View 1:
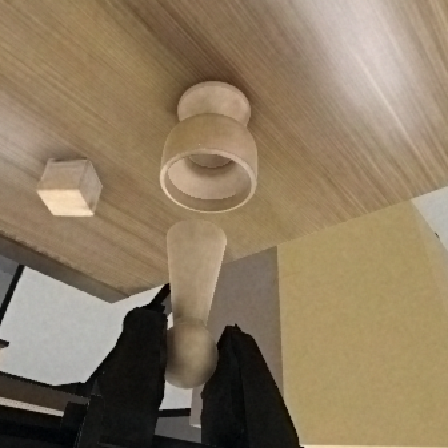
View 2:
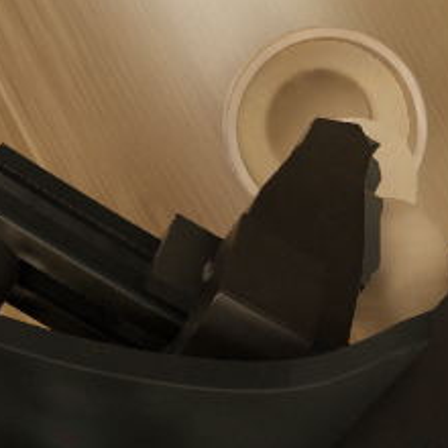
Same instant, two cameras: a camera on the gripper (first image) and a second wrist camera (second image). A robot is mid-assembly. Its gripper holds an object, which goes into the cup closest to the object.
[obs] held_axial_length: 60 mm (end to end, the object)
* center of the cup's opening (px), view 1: (207, 184)
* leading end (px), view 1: (196, 239)
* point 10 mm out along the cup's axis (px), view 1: (206, 200)
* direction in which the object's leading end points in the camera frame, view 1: [0.07, -0.71, 0.70]
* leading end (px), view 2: (352, 180)
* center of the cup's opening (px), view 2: (328, 128)
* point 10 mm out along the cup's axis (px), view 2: (333, 131)
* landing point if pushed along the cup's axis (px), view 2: (329, 160)
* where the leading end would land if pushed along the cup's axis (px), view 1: (203, 174)
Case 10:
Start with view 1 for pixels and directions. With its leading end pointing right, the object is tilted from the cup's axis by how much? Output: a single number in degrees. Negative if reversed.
-1
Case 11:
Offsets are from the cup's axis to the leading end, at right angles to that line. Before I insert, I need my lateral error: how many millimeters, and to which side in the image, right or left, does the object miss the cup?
2.5 mm, left
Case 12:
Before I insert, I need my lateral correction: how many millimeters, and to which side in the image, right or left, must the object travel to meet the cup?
2.5 mm, right
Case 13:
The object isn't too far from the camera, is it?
No, it isn't.
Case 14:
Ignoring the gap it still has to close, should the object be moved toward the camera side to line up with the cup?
No
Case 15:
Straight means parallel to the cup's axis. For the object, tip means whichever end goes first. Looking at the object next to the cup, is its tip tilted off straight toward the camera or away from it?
Its tip is tilted off away from the camera.
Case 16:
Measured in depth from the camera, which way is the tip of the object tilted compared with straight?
Away from the camera
